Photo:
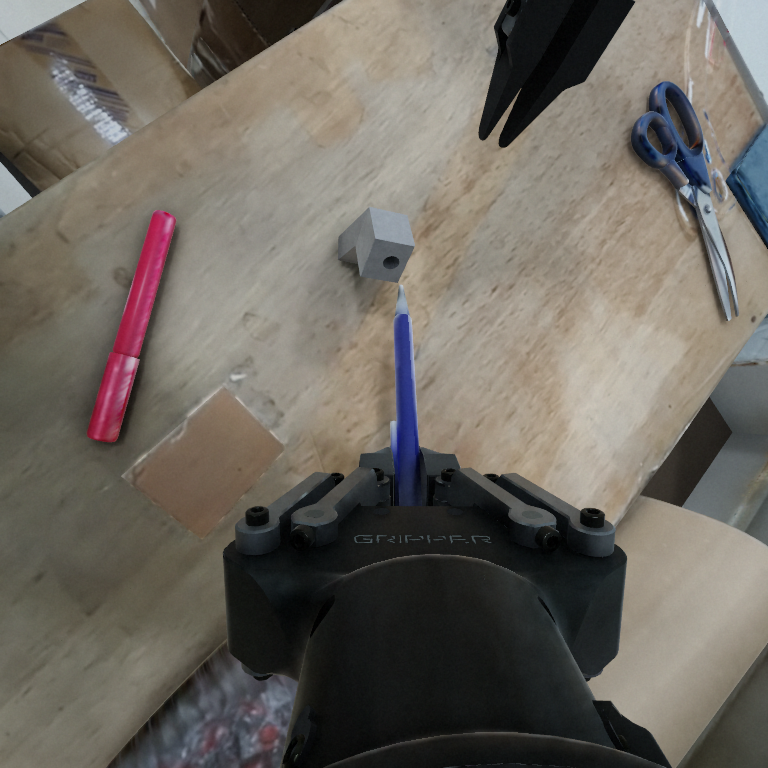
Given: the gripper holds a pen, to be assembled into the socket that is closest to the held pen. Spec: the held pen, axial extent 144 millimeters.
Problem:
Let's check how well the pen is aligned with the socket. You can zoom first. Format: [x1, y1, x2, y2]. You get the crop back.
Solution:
[340, 230, 480, 370]
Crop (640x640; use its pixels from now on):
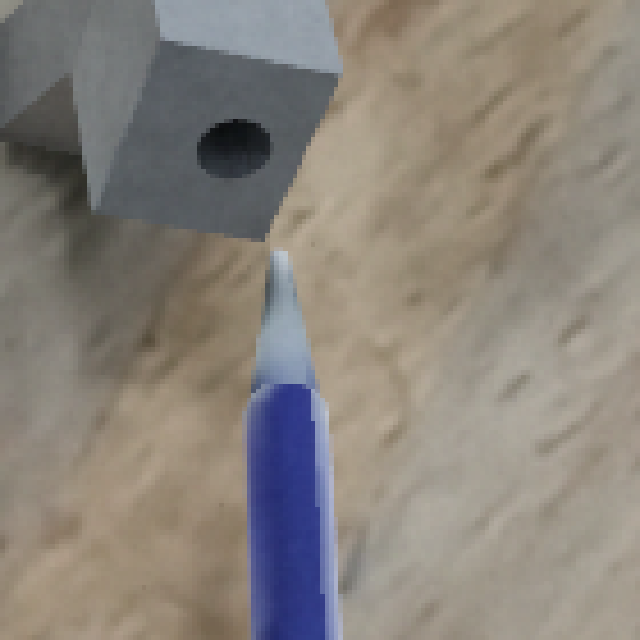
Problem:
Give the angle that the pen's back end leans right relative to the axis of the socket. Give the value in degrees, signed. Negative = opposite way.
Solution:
-7
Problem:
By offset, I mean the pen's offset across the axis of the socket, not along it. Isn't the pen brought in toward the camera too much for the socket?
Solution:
Yes
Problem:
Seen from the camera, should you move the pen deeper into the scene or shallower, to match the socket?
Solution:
Deeper
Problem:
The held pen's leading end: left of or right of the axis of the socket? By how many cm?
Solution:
right, 0.27 cm
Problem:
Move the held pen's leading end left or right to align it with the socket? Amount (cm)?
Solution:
left, 0.27 cm
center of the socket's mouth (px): (233, 149)
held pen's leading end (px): (279, 255)
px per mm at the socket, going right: 7.9
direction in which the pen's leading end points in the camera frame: [-0.02, -0.84, 0.55]
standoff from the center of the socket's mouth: 2.53 cm
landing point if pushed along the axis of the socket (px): (248, 116)
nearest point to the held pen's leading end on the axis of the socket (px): (263, 289)
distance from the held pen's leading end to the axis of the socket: 0.55 cm
